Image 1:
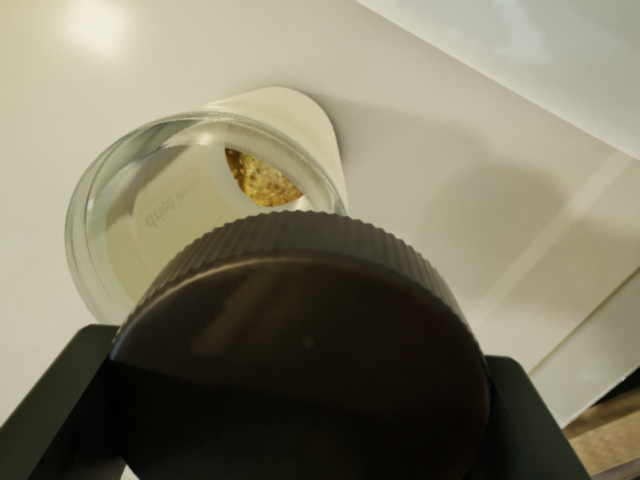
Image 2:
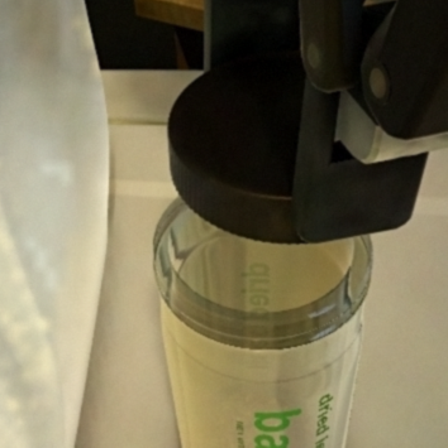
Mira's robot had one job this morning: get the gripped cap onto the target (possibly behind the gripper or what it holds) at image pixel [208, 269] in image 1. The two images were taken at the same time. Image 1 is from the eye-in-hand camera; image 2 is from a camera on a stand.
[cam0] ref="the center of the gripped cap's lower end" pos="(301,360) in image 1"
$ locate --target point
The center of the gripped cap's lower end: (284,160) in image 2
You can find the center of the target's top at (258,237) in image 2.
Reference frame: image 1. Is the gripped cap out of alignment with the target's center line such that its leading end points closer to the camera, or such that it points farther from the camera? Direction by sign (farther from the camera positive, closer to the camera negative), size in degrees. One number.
-1
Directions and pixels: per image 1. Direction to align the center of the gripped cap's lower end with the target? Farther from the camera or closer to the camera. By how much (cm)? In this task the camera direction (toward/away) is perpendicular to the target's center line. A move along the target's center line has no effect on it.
0.92 cm closer
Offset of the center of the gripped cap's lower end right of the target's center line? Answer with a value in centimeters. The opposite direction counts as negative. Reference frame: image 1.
1.79
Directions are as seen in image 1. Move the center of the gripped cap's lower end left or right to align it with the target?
Left
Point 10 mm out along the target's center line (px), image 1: (189,303)
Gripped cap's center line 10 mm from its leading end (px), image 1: (297,410)
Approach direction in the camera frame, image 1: [0.01, -0.39, 0.92]
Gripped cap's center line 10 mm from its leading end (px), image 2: (286,126)
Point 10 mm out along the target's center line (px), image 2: (258,205)
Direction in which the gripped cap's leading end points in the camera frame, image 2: [0.19, 0.71, 0.68]
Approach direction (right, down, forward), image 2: [0.20, 0.70, 0.68]
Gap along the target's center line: 0.45 cm
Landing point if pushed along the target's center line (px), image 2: (284,175)
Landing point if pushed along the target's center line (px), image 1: (302,343)
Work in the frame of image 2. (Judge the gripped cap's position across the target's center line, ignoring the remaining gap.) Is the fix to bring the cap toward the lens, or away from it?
Toward the lens, 19.4 mm.
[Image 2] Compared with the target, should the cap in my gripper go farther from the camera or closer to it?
It should go closer to the camera.
